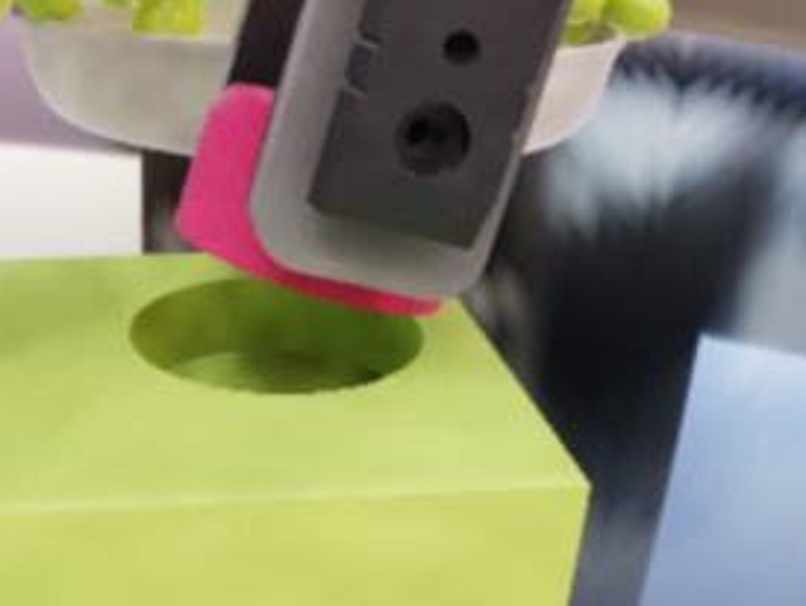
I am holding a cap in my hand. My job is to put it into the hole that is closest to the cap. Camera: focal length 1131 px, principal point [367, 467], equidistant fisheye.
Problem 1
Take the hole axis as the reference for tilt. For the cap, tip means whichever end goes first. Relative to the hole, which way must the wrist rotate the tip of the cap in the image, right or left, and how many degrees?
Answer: Right, 15.2 degrees
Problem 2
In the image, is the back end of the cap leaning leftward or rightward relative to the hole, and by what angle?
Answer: Rightward, 15.2°
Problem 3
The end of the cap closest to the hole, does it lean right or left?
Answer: It leans left.
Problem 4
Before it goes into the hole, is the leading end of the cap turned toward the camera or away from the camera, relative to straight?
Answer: toward
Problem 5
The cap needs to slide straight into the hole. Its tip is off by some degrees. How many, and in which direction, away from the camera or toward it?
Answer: 7.3 degrees, toward the camera.
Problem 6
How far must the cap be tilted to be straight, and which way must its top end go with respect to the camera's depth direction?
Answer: 7.3 degrees, top end toward the camera
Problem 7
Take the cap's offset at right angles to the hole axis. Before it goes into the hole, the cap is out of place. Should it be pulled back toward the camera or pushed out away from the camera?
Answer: Pulled back
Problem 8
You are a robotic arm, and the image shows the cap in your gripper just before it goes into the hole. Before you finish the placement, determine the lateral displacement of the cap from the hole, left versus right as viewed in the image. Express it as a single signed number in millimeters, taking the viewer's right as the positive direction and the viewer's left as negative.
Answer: +3.2 mm
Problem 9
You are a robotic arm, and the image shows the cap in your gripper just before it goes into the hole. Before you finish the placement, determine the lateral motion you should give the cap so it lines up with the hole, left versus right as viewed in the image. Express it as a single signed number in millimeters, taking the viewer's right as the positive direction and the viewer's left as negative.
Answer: -3.2 mm
